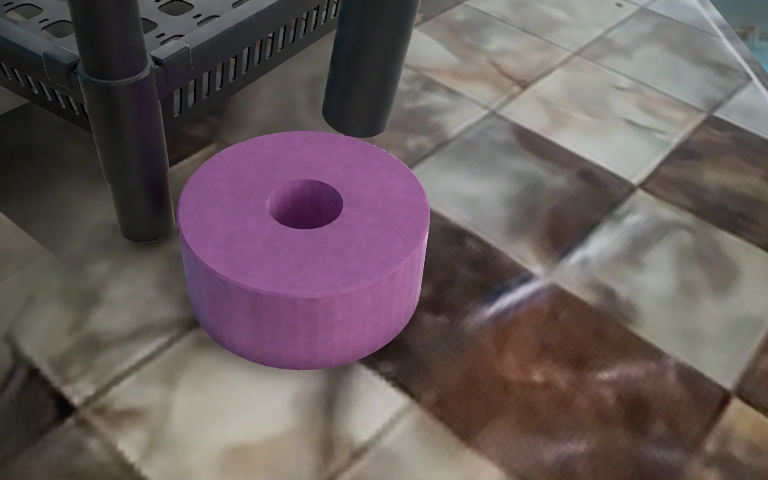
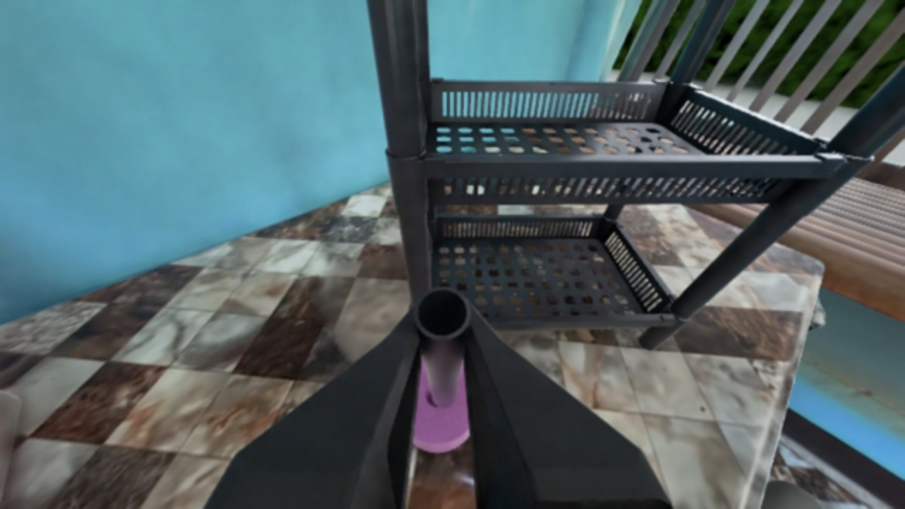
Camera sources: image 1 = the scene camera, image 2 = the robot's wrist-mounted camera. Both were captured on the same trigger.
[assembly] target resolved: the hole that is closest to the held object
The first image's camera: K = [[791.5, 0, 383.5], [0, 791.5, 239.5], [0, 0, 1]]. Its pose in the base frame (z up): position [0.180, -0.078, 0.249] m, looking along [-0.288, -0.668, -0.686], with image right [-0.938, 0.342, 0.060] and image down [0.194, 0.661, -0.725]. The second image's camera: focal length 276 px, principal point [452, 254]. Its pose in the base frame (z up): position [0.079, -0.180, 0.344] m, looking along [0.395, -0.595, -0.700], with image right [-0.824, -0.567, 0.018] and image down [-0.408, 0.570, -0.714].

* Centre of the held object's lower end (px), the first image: [355, 114]
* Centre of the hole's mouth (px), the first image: [305, 203]
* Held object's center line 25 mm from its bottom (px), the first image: [373, 33]
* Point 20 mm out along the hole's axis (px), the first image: [304, 147]
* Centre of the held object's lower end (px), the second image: [444, 394]
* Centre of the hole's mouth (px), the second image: [438, 392]
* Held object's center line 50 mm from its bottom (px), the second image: [443, 379]
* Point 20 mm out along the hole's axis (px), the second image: [437, 383]
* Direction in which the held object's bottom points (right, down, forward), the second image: [-0.02, 0.59, 0.81]
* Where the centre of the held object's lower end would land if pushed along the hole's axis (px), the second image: [444, 409]
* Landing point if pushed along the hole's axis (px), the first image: [351, 212]

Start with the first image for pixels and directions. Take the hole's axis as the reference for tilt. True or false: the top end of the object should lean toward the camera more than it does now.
False

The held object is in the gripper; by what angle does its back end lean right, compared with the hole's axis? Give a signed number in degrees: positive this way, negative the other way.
8

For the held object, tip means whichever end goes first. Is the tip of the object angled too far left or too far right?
Too far left

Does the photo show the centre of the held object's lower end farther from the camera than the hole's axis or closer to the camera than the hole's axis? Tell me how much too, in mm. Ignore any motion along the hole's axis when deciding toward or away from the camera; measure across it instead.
Closer, 3.5 mm

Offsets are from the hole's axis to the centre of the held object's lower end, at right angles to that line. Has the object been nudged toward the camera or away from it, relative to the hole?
Toward it

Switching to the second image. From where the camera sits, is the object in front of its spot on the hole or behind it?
in front

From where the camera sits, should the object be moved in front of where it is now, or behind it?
behind
